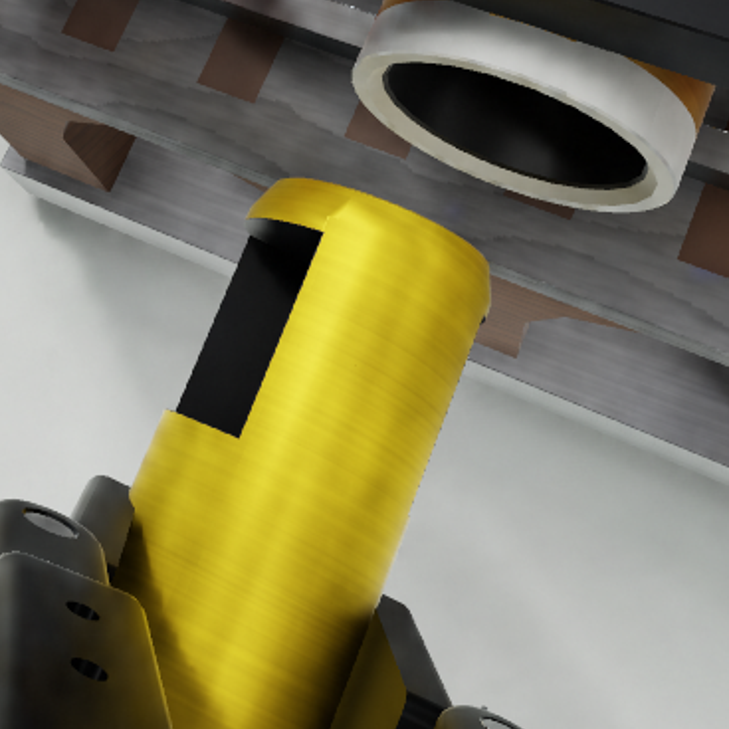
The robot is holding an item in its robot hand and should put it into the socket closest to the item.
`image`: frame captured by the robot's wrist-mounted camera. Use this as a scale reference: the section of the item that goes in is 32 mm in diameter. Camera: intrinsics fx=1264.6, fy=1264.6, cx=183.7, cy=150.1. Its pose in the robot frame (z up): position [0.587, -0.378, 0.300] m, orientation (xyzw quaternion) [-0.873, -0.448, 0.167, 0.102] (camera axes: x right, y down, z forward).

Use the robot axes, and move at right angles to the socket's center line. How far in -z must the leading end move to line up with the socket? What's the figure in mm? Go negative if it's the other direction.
-5
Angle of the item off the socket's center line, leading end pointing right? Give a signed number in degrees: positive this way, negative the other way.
-1.2
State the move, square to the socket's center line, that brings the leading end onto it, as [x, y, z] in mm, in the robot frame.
[9.1, 5.4, 4.9]
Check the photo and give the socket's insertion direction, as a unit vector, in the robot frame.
[-0.52, 0.86, 0.02]
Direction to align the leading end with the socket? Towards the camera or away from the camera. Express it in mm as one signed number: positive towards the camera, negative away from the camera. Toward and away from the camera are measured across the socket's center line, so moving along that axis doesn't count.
6
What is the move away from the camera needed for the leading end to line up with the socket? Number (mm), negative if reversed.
-6
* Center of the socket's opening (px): [506, 134]
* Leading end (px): [380, 226]
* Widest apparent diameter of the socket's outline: 292 px
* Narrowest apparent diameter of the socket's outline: 89 px
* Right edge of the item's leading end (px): [492, 270]
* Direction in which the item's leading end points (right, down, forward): [0.40, -0.89, 0.21]
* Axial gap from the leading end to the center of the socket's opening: 15 mm
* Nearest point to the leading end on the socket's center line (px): [460, 247]
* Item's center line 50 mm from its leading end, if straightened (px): [218, 606]
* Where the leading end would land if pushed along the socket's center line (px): [426, 119]
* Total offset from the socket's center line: 12 mm
